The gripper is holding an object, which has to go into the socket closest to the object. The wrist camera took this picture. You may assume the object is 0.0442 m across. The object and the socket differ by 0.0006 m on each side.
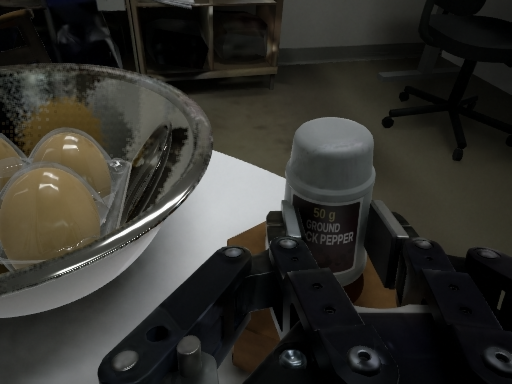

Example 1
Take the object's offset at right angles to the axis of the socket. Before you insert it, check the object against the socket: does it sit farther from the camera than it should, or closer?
Farther

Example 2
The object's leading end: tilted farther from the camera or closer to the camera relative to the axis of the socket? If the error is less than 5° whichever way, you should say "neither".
neither
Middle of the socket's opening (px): (317, 271)
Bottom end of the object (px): (321, 255)
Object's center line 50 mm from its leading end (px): (329, 172)
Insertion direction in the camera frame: [-0.07, 0.77, 0.63]
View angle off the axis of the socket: 41°
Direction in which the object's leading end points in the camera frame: [0.03, 0.81, 0.59]
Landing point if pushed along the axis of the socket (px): (319, 261)
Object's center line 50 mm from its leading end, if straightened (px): (342, 176)
